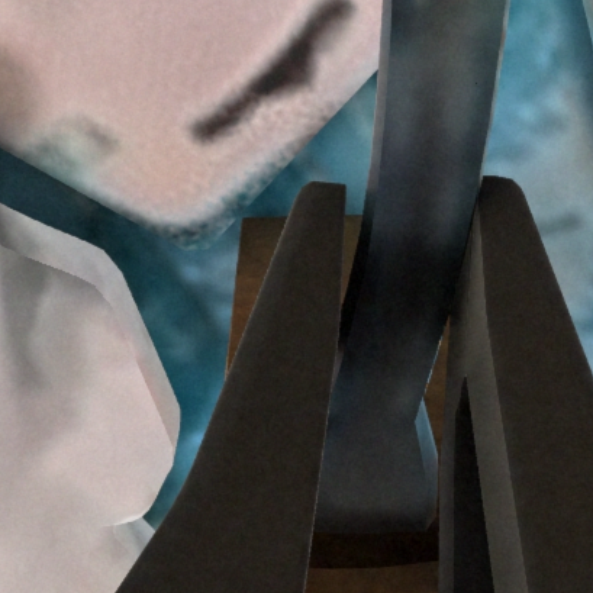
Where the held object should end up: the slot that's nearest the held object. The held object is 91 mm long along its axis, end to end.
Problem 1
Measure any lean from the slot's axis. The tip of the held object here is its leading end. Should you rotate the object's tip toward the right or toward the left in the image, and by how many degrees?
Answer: Toward the right, 4°

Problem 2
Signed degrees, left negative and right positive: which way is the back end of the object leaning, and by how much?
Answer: +4°

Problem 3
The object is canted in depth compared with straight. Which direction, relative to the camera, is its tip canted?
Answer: Away from the camera
